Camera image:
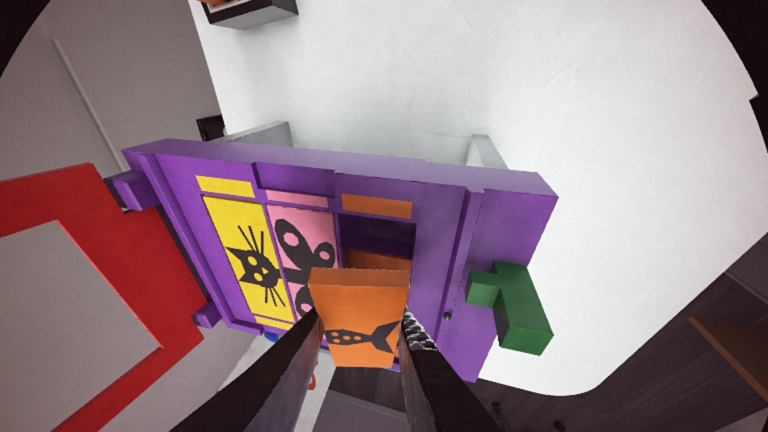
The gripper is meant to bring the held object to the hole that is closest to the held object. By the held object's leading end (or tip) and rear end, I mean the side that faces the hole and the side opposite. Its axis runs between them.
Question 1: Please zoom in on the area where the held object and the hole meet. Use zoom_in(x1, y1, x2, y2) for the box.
zoom_in(190, 120, 500, 430)
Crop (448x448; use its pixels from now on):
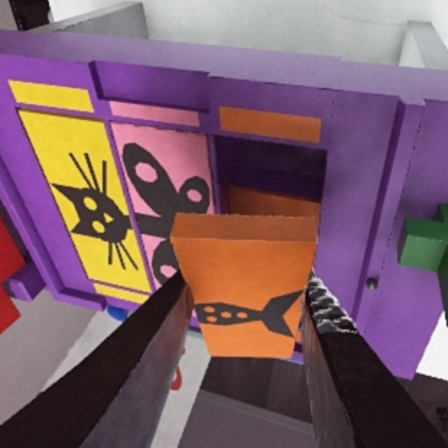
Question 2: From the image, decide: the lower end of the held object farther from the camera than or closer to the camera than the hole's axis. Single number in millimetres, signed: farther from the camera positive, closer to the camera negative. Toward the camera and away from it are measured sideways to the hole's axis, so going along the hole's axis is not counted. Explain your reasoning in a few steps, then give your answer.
Leading end at [249, 293], hole at [268, 249]
Gap along the axis ≈ 17.1 mm
Pushed straight in, it lands at [263, 253]
Its miss has a component of 5.5 px farther from the camera
Scale that way ≈ 1.76 px/mm
Offset = 5.5 / 1.76 = 3.1 mm
=> 3.1
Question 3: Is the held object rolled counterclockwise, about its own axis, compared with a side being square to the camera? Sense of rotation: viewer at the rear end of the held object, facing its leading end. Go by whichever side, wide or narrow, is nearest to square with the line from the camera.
Yes
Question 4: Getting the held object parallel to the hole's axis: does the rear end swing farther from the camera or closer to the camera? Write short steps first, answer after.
Leading end at [249, 293]
10 mm back along its center line: [247, 325]
If it were straight, that would be at [240, 321]
The difference has a component of 2.6 px farther from the camera
At about 1.71 px/mm, that's 2.6 / 1.71 = 1.5 mm
Its rear end leans asin(1.5 / 10) = 9° that way, so its leading end points closer to the camera
=> Closer
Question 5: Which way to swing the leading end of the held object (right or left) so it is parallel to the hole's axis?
Right
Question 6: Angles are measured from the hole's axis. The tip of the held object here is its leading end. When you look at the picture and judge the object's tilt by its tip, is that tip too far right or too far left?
The tip is too far left.
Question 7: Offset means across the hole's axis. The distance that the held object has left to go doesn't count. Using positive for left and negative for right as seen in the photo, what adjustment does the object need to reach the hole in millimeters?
-1.3 mm
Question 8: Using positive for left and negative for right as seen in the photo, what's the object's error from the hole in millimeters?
+1.3 mm
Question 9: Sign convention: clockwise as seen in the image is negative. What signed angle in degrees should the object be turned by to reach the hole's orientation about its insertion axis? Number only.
3
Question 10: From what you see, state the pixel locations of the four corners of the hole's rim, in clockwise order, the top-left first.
[212, 133], [328, 150], [308, 331], [229, 312]
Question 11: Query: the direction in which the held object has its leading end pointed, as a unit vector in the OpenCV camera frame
[0.01, -0.69, 0.73]
